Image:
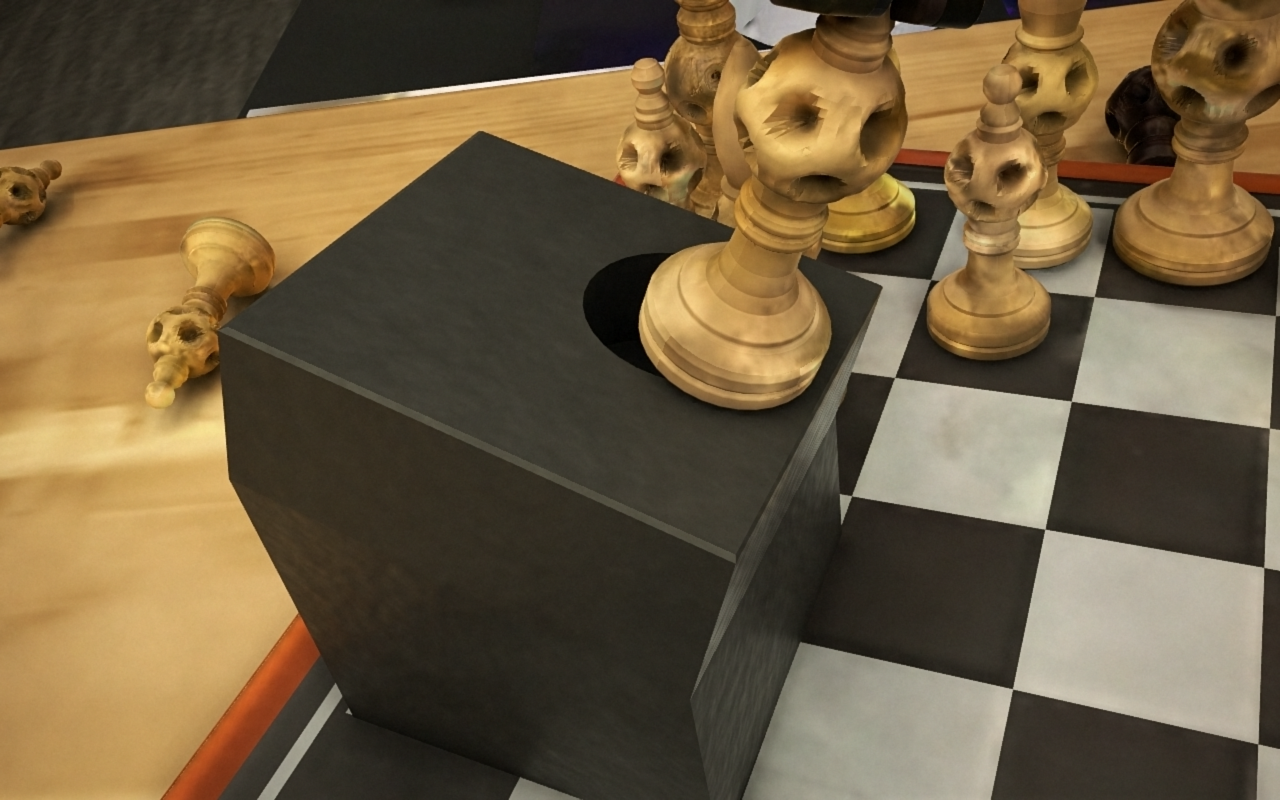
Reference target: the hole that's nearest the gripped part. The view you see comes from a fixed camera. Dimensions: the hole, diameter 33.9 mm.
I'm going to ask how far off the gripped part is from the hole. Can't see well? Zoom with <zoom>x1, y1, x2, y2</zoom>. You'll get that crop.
<zoom>220, 20, 1000, 800</zoom>
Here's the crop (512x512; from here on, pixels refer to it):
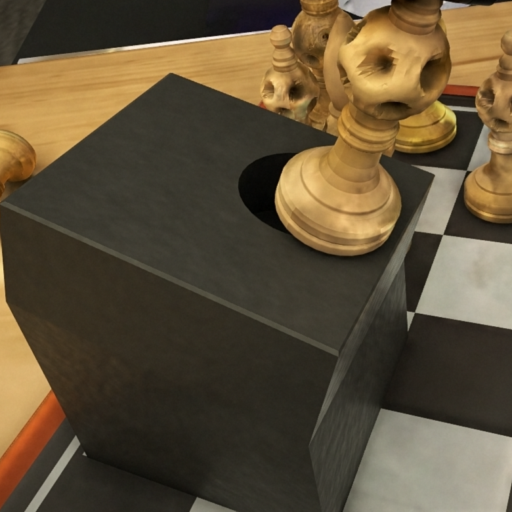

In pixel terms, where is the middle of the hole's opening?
x=307, y=193

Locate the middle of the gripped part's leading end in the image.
x=333, y=210

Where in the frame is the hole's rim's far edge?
x=318, y=156

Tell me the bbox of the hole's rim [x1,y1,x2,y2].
[238, 152, 376, 239]

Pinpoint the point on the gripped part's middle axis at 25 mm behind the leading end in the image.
x=364, y=130

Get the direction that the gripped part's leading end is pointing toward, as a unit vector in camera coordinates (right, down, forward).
[-0.20, 0.63, 0.75]

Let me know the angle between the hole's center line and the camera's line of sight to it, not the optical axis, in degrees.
54.1

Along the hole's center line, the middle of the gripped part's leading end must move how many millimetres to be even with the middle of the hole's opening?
2.6 mm

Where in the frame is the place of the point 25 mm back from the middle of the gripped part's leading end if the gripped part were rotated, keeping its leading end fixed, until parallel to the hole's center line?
x=359, y=118

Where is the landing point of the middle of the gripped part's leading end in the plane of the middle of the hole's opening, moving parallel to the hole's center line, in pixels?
x=331, y=219

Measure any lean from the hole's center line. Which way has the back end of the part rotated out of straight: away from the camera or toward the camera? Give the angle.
Toward the camera, 8.3°

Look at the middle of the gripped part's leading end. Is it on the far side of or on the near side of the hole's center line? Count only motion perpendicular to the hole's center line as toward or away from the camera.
Near side

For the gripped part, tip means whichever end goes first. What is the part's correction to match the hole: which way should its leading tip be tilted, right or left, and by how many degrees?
Right, 3.7 degrees

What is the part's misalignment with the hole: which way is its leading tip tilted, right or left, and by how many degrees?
Left, 3.7 degrees

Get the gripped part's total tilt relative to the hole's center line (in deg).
9.1
